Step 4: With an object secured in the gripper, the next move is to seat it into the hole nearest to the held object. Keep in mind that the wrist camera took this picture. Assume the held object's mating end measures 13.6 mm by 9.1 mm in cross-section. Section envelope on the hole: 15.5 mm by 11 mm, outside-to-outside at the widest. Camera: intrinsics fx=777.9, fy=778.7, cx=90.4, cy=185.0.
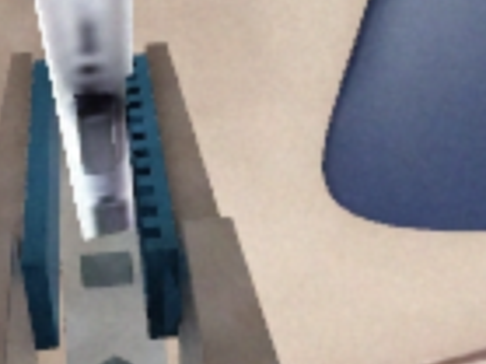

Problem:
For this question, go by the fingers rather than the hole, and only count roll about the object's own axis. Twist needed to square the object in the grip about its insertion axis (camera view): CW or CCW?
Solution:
CW

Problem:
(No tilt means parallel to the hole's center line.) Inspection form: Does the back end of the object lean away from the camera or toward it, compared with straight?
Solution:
The back end leans 9° toward the camera.
